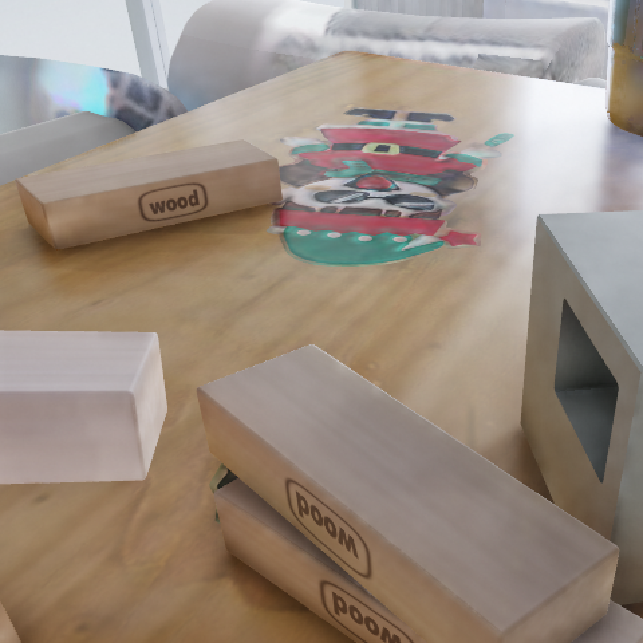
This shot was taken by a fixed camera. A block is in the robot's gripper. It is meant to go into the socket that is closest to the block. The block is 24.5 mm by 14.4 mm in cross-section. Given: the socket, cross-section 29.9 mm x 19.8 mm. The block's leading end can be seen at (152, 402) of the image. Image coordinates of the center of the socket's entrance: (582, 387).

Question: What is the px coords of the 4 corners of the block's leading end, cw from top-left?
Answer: (158, 330), (168, 410), (146, 482), (132, 392)

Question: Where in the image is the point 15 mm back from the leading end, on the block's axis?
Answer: (45, 403)

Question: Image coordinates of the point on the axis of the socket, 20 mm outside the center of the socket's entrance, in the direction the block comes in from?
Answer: (469, 397)

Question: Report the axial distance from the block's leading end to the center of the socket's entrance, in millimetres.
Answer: 70 mm

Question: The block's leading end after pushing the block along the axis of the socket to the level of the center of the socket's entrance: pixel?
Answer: (579, 368)

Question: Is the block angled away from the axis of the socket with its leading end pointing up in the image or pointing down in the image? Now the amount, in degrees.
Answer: Down, 4°

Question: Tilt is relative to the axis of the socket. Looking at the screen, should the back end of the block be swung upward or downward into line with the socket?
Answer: downward

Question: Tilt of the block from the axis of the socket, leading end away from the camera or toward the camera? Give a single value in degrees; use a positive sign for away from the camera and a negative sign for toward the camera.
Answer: 0

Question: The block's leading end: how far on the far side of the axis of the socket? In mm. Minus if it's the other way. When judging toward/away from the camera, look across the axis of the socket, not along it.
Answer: 1

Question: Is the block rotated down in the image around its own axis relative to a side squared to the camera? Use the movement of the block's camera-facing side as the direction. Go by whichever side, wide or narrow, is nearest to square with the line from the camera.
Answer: Yes

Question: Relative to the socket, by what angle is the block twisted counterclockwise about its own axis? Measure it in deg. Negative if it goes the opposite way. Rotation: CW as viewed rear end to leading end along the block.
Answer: 9
